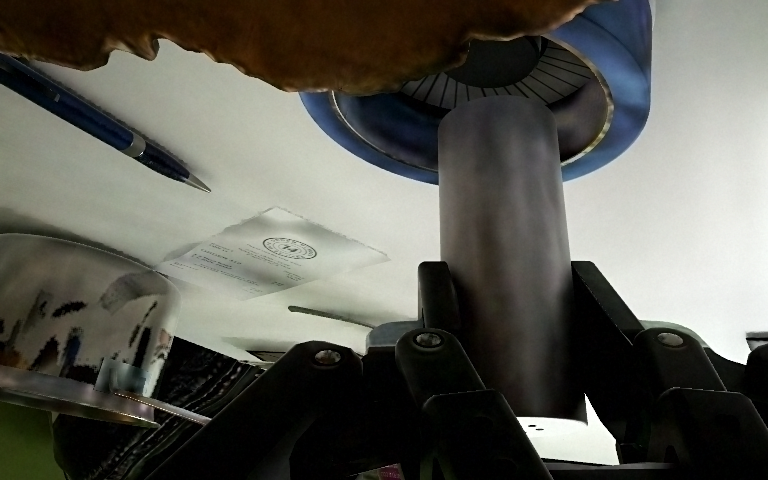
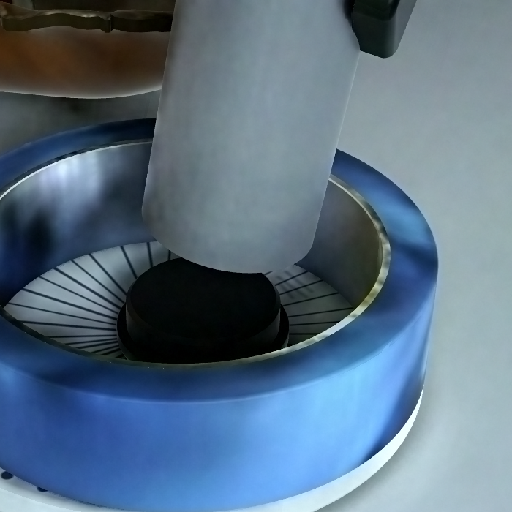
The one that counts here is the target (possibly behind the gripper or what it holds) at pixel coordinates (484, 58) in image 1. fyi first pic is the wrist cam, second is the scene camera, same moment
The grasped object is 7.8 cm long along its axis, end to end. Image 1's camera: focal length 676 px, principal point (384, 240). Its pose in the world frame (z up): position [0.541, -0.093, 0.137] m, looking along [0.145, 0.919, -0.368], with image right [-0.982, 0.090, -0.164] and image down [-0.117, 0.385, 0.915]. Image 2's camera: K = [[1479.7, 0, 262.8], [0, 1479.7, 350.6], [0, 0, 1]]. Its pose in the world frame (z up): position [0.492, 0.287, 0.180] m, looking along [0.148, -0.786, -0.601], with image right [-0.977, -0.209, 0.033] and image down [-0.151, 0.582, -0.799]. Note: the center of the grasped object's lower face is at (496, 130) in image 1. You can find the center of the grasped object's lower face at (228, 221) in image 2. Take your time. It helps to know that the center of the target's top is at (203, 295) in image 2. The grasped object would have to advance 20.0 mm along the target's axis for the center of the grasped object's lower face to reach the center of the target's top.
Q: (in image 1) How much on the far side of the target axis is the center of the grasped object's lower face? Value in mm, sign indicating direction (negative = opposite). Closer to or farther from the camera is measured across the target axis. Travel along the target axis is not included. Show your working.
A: Image 1: leading end at (496, 130), target at (484, 58)
Image 2: leading end at (228, 221), target at (203, 295)
Let g be the gap along the axis, d the offset away from image 1's camera, and s the offset to the right in image 1
s ≈ 5.6 mm
In image 1 it looks 18.3 mm out along the axis: 0.79 g + 0.61 d - 0.01 s = 18.3
In image 2 it looks 13.3 mm out along the axis: 0.82 g - 0.55 d - 0.14 s = 13.3
Solving: g = 20.0 mm, d = 4.2 mm
Answer: 4.2
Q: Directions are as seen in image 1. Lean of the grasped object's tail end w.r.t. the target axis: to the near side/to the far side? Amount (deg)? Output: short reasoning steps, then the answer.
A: If it were straight, the grasped object would be seen about 58° from end-on
It's seen about 57° from end-on
Its tail end leans 58 - 57 = 1° to the near side, so its leading end points to the far side
Answer: 1° to the near side
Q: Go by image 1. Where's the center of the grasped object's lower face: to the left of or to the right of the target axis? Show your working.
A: Leading end at (496, 130), target at (484, 58)
Gap along the axis ≈ 20.0 mm
Pushed straight on, it lands at (503, 69)
Its miss has a component of 20.2 px right
Scale that way ≈ 3.63 px/mm
Offset = 20.2 / 3.63 = 5.6 mm
Answer: Right
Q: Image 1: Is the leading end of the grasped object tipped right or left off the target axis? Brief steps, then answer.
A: Leading end at (496, 130)
50 mm back along its center line: (507, 307)
If it were straight, that would be at (475, 307)
The difference has a component of 32.0 px right
At about 4.21 px/mm, that's 32.0 / 4.21 = 7.6 mm
Its tail end leans asin(7.6 / 50) = 9° that way, so its leading end points left
Answer: Left
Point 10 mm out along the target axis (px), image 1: (480, 88)
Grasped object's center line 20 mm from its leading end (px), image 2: (248, 125)
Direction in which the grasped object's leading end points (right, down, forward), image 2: [-0.19, 0.78, 0.60]
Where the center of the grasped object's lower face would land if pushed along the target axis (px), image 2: (226, 312)
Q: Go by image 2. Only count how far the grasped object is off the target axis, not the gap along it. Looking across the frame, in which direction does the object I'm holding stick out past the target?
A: To the right.
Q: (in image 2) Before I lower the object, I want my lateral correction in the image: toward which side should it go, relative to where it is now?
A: The left.
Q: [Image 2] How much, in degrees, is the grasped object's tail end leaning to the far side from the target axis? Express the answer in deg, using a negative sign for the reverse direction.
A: -1
